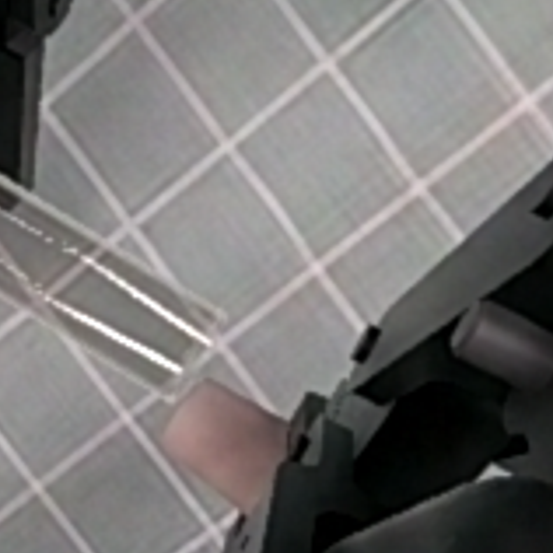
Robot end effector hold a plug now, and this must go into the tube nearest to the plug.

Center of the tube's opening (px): (199, 359)
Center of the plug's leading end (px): (182, 411)
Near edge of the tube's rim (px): (194, 354)
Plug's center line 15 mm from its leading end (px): (251, 457)
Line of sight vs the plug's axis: 81°
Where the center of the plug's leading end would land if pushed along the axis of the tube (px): (171, 404)
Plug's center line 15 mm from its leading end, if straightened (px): (253, 454)
